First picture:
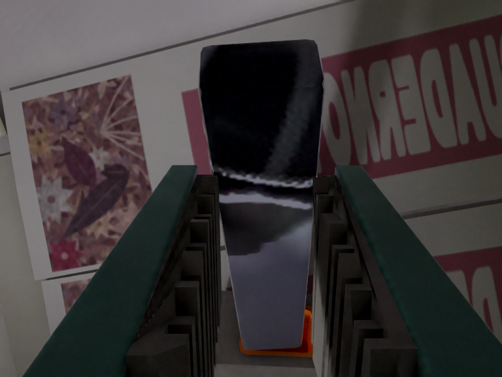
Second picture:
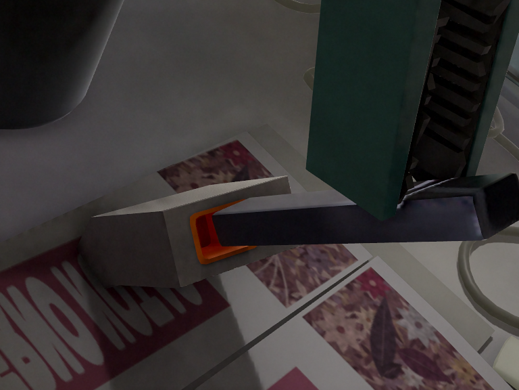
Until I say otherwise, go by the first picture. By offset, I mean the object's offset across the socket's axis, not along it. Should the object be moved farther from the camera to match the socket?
Yes

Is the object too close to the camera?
Yes.

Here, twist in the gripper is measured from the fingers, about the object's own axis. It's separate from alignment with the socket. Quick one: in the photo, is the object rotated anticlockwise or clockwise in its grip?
It's rotated anticlockwise in its grip.

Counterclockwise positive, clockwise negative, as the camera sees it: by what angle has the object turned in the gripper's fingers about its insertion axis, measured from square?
2.9°

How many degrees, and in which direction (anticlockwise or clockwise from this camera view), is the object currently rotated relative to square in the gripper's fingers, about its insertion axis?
2.9°, anticlockwise

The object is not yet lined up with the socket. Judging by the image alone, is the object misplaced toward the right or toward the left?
Toward the left

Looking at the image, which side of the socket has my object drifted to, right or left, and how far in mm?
Left, 2.2 mm

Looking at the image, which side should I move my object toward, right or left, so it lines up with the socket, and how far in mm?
Right, 2.2 mm

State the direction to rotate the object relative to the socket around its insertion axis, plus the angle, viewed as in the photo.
clockwise, 5.5°

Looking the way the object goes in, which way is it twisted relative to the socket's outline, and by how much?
Counterclockwise, 5.5°
